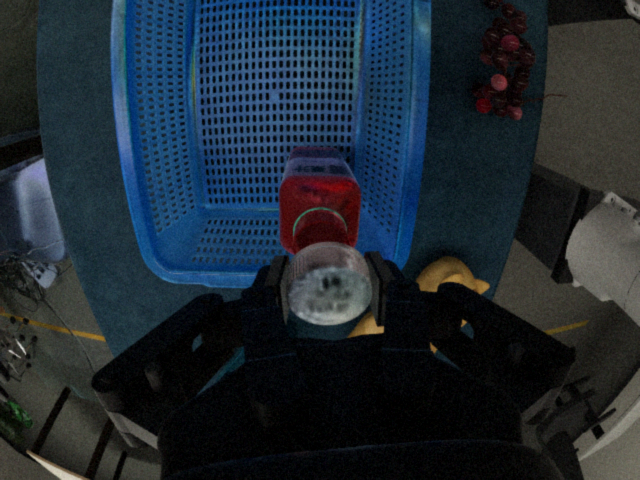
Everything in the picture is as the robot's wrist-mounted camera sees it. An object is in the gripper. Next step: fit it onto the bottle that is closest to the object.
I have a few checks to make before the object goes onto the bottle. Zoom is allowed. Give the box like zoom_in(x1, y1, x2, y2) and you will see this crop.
zoom_in(240, 170, 410, 340)
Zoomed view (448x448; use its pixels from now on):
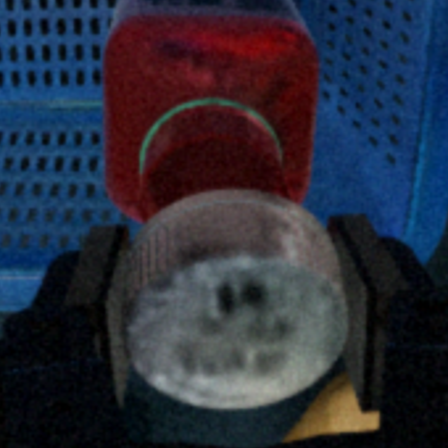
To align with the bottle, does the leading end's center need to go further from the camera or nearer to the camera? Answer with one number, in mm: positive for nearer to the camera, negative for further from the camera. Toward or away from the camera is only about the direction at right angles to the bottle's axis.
-2.1
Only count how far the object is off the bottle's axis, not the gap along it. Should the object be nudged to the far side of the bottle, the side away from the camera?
Yes
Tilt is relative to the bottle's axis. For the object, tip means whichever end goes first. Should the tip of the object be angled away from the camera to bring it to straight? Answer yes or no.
yes
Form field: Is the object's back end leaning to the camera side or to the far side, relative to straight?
The back end leans 8° to the far side.
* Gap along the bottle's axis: 33.3 mm
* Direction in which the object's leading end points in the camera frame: [-0.04, -0.57, 0.82]
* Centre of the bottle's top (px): [213, 202]
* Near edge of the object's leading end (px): [223, 189]
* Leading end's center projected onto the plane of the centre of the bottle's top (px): [222, 193]
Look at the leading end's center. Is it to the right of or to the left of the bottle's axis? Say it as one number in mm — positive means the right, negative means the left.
2.2
